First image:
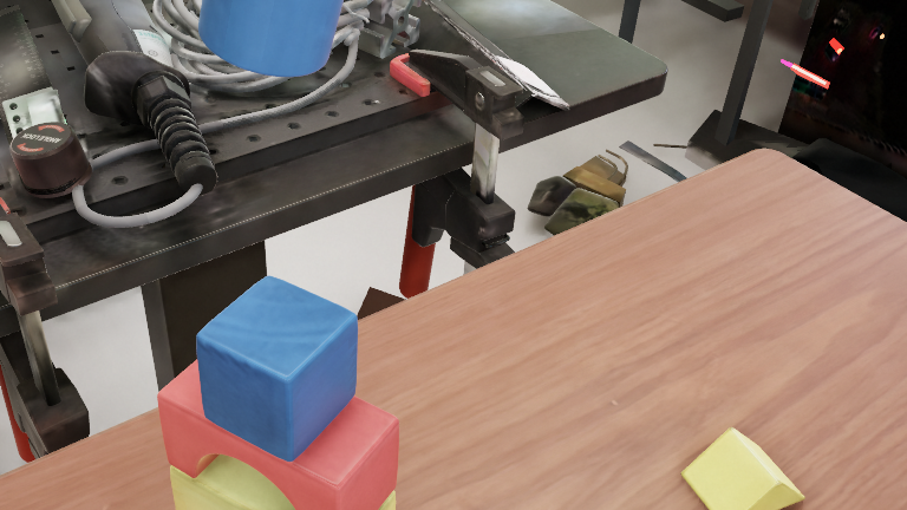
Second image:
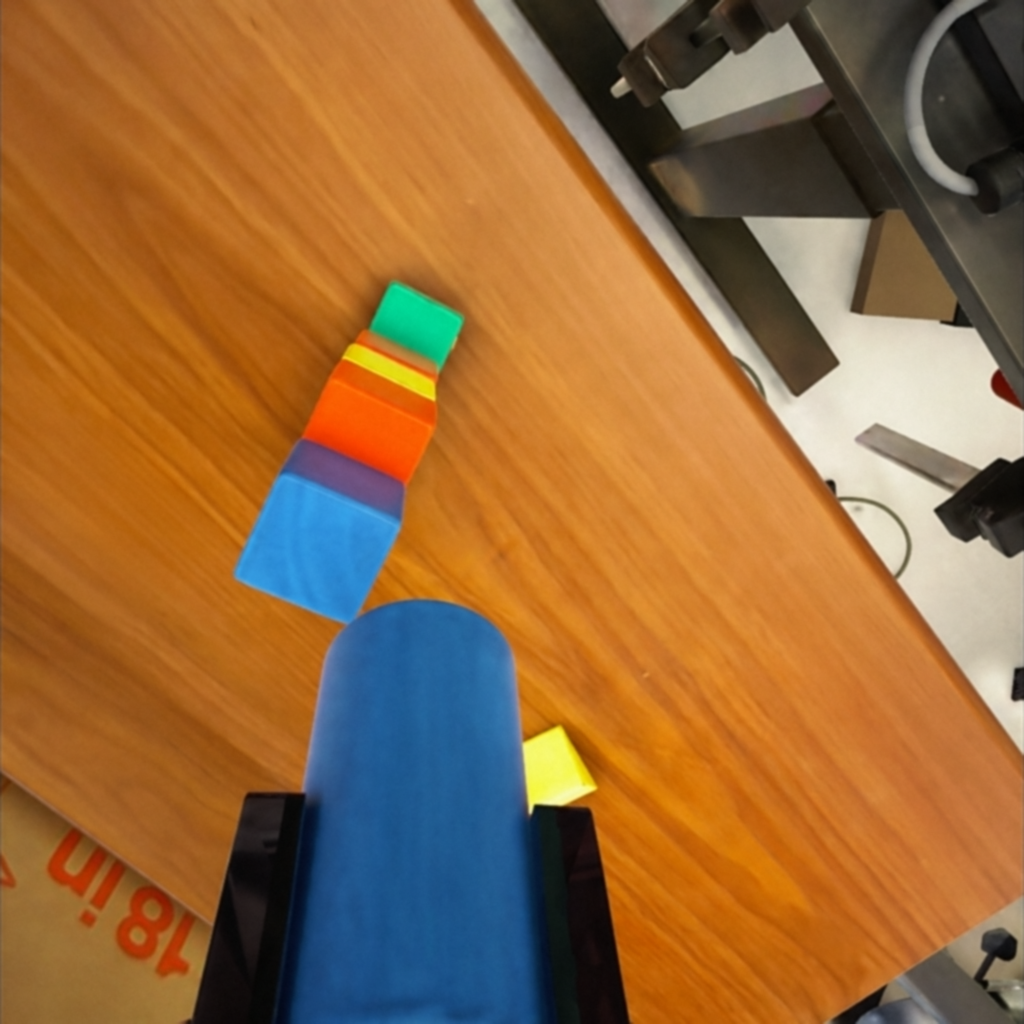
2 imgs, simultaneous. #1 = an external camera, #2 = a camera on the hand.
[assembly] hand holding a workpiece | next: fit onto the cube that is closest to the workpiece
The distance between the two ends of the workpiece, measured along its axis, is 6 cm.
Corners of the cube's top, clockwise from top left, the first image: [190, 333], [267, 270], [360, 311], [289, 381]
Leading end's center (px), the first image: [264, 43]
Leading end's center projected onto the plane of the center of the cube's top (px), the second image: [424, 527]

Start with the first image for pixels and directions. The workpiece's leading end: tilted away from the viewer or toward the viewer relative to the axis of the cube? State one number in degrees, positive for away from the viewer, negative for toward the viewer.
3

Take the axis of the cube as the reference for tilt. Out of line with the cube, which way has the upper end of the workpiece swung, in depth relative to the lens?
Toward the lens
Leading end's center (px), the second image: [420, 671]
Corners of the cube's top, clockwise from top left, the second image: [278, 468], [404, 523], [351, 629], [229, 580]
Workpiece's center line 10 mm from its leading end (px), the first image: [271, 3]
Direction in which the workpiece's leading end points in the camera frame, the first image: [-0.29, 0.75, 0.60]
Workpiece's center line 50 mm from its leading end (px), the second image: [409, 997]
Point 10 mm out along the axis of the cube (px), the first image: [276, 291]
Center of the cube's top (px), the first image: [277, 322]
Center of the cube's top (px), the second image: [316, 552]

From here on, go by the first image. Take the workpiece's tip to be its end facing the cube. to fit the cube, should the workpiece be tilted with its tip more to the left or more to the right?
right

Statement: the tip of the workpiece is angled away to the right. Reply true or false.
false
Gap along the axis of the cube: 6.3 cm
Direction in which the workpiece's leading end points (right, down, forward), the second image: [-0.07, -0.54, 0.84]
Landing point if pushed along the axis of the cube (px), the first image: [275, 259]

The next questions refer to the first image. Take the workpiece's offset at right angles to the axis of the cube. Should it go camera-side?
Yes.

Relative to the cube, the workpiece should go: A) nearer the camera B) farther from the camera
A

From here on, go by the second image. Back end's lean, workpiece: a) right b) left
a

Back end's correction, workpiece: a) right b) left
b
